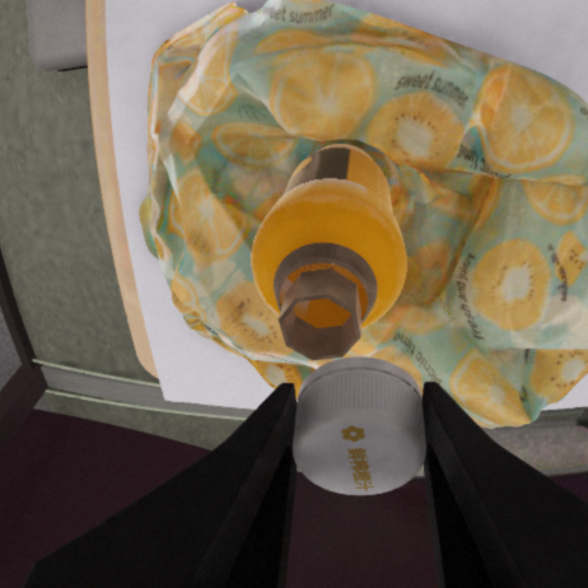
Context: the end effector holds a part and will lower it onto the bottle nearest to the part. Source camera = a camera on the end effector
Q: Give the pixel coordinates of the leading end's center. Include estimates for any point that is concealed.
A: x=360, y=402
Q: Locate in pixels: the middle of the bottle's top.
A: x=319, y=328
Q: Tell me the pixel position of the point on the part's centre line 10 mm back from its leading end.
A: x=359, y=431
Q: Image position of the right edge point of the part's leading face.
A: x=421, y=405
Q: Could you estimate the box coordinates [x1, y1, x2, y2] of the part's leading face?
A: [298, 355, 421, 441]
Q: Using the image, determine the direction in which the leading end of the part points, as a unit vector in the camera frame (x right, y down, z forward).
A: [-0.01, -0.40, 0.92]
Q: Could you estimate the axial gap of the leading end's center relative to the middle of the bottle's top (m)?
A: 0.032
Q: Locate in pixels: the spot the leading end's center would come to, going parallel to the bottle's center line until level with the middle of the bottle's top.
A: x=360, y=329
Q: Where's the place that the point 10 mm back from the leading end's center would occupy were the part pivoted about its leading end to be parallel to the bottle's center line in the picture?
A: x=359, y=431
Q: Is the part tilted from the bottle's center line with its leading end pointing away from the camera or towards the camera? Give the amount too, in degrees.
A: 1° towards
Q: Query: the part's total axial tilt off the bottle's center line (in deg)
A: 1
